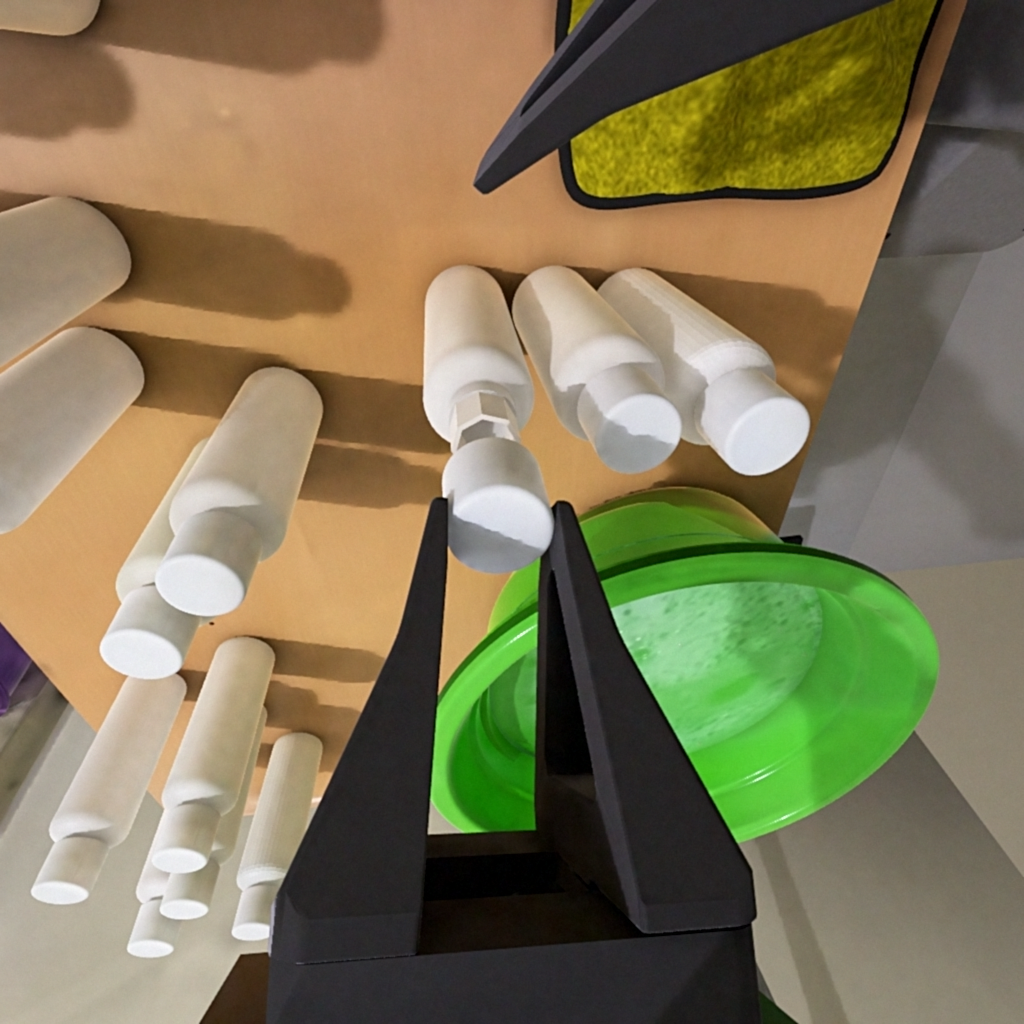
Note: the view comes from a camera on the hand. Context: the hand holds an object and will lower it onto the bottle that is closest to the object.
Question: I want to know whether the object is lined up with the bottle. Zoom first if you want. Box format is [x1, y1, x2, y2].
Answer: [390, 380, 610, 600]
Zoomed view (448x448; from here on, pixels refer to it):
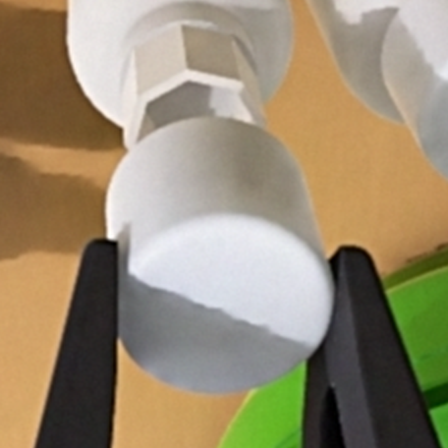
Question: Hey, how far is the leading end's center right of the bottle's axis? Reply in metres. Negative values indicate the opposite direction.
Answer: 0.0000
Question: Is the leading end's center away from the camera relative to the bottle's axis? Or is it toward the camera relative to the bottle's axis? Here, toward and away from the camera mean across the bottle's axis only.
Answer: Toward
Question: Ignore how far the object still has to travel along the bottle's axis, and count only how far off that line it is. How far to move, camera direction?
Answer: 1.7 mm away from the camera.
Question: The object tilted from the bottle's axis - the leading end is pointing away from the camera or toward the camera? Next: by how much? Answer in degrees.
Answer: Away, 2°
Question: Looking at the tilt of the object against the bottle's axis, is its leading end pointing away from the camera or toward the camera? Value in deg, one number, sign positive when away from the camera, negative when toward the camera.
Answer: 2
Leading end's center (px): (207,204)
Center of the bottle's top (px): (197,134)
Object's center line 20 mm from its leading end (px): (223,299)
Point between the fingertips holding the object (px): (221,254)
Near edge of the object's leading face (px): (194,115)
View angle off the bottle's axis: 31°
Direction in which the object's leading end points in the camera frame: [-0.12, -0.58, 0.81]
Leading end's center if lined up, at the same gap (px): (209,214)
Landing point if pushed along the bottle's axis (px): (195,124)
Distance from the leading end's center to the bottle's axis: 0.0017 m
